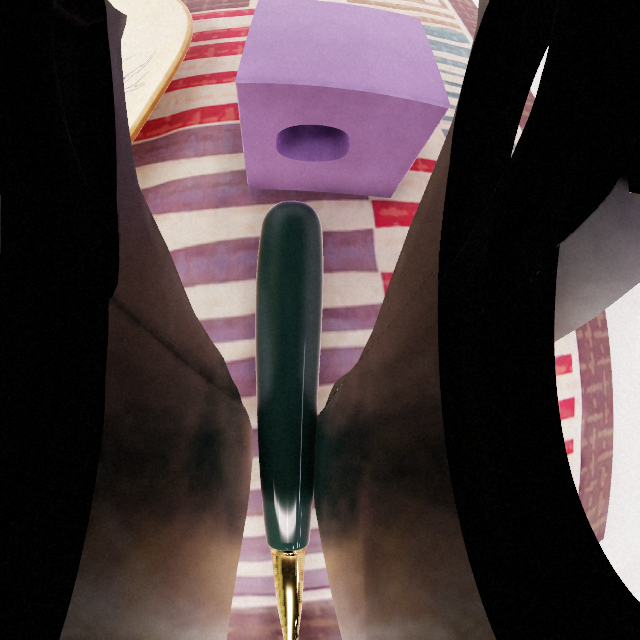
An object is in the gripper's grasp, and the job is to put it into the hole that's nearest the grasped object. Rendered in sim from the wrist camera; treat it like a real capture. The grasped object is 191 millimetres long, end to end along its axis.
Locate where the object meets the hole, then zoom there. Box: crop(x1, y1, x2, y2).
crop(130, 80, 510, 460)
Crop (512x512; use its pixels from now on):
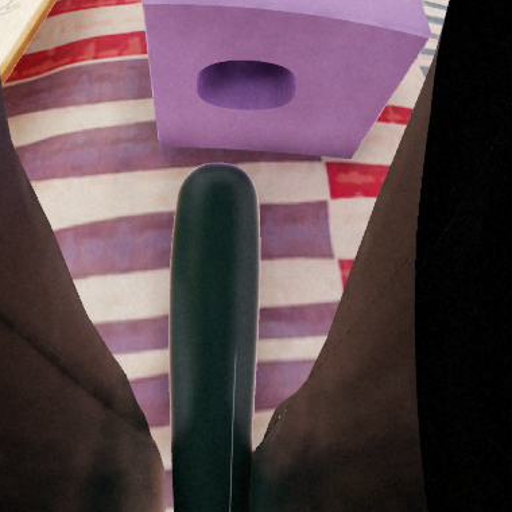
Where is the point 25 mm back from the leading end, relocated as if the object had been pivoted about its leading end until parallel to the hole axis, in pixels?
(215, 296)
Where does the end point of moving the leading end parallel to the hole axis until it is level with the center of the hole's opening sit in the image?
(223, 87)
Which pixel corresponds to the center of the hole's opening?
(246, 86)
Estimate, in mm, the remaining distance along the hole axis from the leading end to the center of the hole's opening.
19.8 mm
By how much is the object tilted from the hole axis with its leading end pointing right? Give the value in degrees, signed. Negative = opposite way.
0
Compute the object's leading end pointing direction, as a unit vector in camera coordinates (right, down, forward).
[0.01, -0.99, 0.16]
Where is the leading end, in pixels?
(219, 167)
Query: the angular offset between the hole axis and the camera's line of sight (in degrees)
51
